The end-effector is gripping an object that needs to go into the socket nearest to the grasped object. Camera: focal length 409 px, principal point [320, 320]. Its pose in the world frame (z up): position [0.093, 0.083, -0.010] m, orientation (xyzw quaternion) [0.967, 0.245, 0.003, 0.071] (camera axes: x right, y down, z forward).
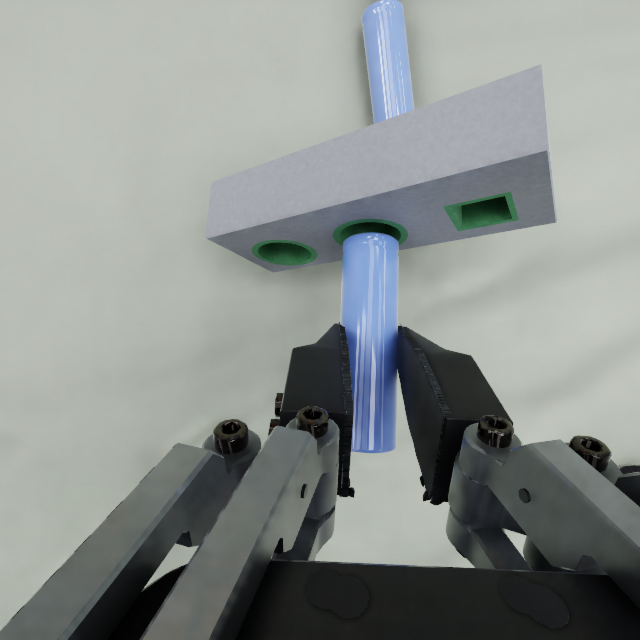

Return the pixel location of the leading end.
[370, 241]

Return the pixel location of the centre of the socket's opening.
[370, 236]

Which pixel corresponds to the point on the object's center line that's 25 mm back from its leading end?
[369, 317]

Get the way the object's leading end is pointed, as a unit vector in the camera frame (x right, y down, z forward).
[0.04, -0.99, 0.16]

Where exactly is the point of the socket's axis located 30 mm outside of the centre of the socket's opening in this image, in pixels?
[367, 324]

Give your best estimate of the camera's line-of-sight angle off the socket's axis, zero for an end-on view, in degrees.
65

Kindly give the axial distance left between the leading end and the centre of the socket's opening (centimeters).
0.29

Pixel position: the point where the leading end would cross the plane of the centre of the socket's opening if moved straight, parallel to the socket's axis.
[370, 233]

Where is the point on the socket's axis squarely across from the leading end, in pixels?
[369, 244]

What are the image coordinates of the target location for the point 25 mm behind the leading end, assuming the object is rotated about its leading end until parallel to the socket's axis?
[368, 316]

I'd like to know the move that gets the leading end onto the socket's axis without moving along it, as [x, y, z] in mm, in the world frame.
[0.4, -0.8, -2.3]

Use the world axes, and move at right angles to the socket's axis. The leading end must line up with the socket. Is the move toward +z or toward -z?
-z

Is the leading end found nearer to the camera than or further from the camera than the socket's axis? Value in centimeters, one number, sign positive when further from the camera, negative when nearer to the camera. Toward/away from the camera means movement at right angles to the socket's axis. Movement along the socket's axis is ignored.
-0.24

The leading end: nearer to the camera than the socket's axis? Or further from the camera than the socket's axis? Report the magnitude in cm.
0.24 cm nearer

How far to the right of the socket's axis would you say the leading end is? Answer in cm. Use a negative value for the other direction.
0.02

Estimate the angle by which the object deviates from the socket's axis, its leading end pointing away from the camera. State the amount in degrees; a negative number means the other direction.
-4

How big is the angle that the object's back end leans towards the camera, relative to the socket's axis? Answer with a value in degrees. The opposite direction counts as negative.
-4

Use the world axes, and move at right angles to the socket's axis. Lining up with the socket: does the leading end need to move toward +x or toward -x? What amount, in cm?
0.04 cm +x

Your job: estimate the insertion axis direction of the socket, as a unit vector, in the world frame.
[-0.41, 0.84, -0.36]

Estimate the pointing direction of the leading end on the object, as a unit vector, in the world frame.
[-0.43, 0.86, -0.29]

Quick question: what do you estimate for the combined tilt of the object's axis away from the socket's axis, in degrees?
4
